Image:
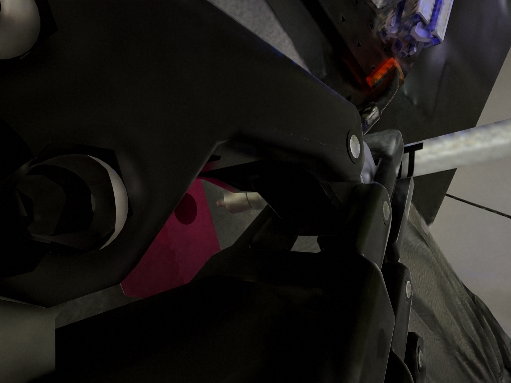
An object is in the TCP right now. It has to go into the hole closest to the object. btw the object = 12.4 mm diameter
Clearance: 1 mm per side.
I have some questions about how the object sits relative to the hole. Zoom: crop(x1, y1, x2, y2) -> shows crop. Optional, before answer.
crop(170, 150, 280, 260)
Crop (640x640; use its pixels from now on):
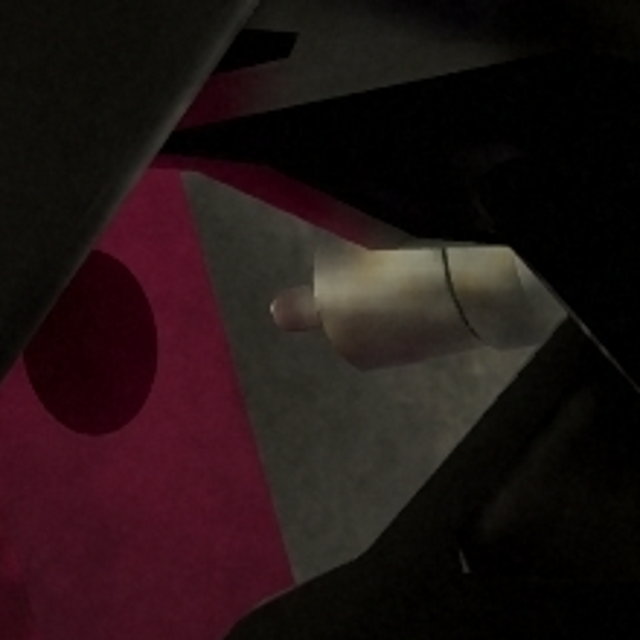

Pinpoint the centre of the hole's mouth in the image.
[92, 341]

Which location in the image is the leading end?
[276, 314]

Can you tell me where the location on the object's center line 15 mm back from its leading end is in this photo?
[443, 276]

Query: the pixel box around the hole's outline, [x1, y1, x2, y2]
[21, 247, 157, 434]

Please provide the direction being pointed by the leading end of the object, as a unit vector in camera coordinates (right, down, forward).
[-0.87, 0.20, 0.46]

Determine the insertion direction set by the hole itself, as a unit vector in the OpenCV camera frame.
[-0.84, 0.13, 0.52]

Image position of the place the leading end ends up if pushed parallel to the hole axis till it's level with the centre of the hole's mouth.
[159, 331]

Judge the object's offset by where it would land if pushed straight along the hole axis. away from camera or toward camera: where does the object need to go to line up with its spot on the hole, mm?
toward camera, 7 mm

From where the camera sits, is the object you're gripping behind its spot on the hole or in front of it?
Behind

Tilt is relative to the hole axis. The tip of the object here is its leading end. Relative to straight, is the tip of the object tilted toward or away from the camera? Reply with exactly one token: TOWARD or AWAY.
TOWARD

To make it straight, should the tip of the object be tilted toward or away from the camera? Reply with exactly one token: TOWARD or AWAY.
AWAY

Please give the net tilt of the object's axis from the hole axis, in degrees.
5°
